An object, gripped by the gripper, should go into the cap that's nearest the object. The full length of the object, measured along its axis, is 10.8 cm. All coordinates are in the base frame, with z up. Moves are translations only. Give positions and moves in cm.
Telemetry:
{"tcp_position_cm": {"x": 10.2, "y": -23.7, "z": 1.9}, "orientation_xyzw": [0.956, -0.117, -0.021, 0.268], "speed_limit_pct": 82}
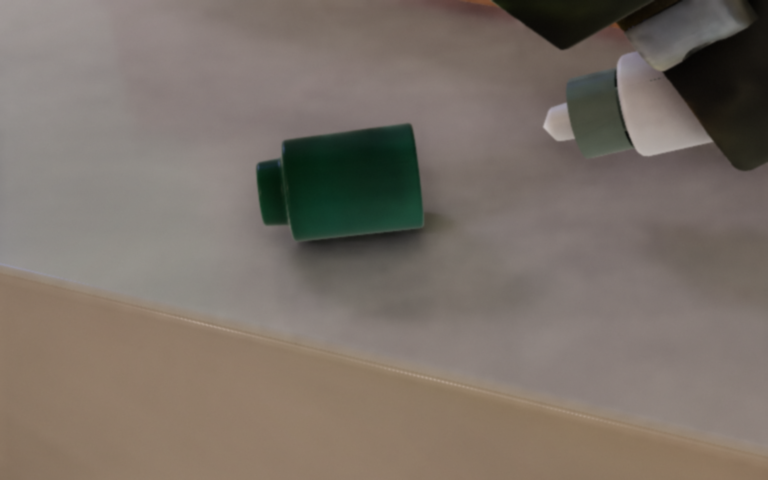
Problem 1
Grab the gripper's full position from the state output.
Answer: {"x": 10.2, "y": -23.7, "z": 1.9}

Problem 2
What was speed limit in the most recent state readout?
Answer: 82%

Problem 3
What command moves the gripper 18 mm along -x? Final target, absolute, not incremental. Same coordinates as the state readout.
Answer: {"x": 8.4, "y": -23.7, "z": 1.9}
